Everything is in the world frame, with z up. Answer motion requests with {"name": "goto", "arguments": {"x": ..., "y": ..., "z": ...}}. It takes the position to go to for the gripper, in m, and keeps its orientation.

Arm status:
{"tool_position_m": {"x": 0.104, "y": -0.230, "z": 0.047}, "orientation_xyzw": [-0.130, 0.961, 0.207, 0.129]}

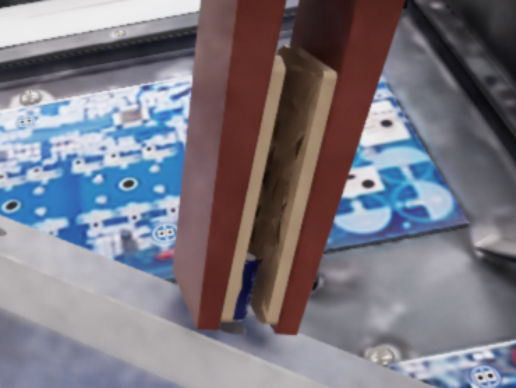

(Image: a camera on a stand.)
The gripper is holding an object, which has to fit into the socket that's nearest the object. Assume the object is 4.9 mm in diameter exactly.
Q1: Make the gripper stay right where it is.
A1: {"name": "goto", "arguments": {"x": 0.104, "y": -0.230, "z": 0.047}}
